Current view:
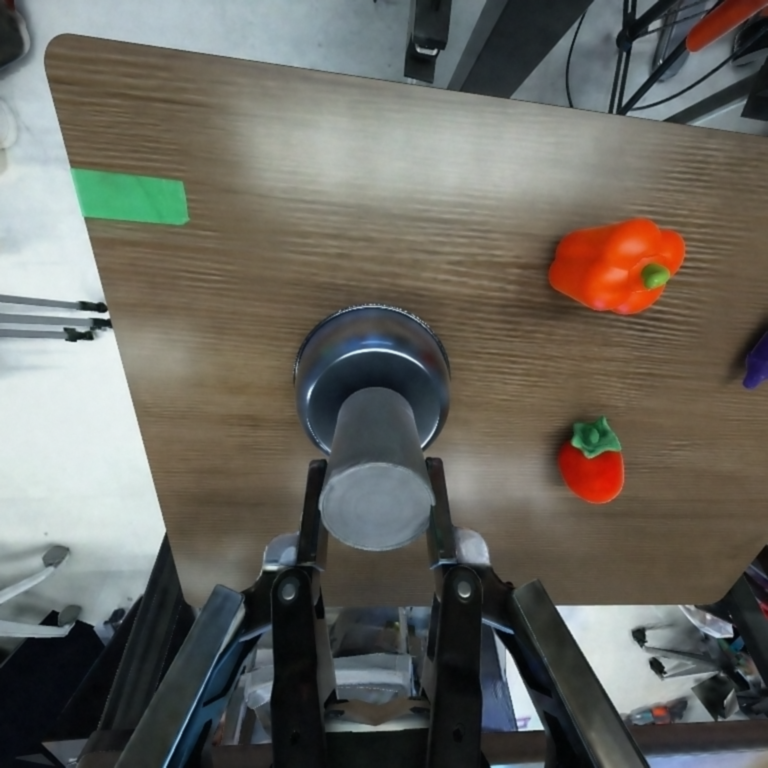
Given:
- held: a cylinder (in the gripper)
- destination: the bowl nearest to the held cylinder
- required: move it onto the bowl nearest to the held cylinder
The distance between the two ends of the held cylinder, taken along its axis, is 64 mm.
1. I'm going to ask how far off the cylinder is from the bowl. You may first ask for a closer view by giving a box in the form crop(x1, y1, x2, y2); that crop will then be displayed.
crop(220, 250, 530, 560)
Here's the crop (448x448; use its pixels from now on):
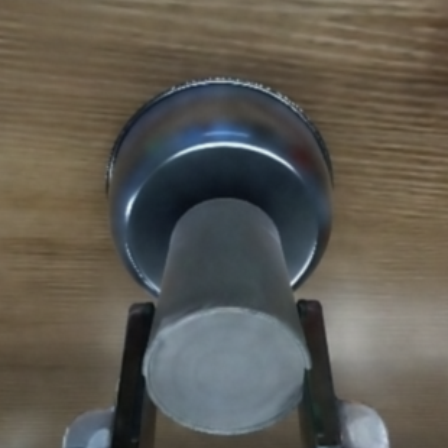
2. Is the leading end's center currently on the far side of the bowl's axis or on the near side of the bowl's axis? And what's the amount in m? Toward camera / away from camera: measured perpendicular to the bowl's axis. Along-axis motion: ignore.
Near side, 0.0035 m
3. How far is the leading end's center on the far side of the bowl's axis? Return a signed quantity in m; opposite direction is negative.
-0.0035
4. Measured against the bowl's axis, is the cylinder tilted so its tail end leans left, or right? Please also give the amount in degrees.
Left, 1 deg
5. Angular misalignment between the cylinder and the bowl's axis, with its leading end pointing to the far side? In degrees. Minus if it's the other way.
0
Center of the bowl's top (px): (223, 237)
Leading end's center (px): (225, 247)
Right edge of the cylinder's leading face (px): (280, 244)
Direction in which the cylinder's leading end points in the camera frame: [-0.03, -0.39, 0.92]
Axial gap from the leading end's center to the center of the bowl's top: 0.0152 m
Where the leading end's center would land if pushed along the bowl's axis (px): (224, 229)
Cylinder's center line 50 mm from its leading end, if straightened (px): (231, 337)
